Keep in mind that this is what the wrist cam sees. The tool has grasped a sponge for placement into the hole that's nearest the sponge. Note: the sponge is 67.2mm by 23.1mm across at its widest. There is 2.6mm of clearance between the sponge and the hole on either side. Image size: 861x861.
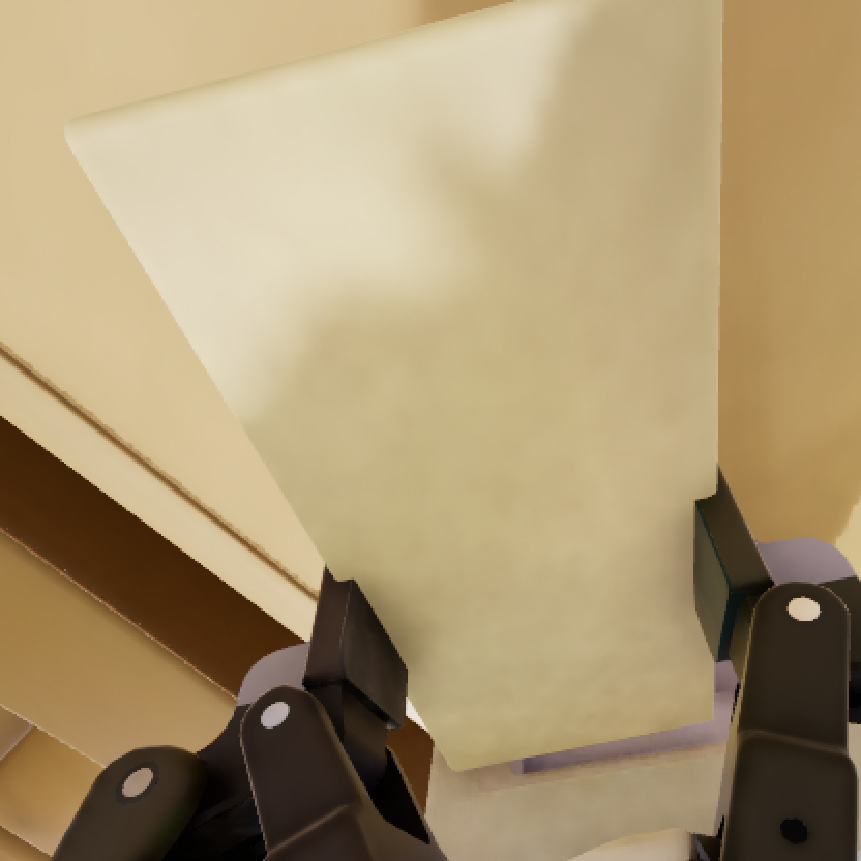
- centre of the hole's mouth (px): [634, 712]
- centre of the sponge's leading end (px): [577, 714]
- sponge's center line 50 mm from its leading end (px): [533, 554]
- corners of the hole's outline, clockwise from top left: [509, 695], [745, 655], [781, 732], [510, 776]
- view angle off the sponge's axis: 41°

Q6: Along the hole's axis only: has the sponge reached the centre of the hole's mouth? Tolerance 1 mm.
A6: no
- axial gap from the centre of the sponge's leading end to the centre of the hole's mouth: 8.9 mm
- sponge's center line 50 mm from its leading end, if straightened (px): [540, 561]
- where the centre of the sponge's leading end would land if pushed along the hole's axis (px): [582, 734]

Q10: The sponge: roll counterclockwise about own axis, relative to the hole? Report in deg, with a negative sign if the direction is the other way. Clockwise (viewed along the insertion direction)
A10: +1

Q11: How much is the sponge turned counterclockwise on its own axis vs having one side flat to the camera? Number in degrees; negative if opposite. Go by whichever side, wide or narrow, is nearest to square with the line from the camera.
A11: -6

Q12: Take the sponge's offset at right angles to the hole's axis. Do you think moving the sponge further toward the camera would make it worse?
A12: Yes

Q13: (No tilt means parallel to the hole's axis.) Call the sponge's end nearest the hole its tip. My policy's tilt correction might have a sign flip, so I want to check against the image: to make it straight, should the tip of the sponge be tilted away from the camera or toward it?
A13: The tip should be tilted away from the camera.
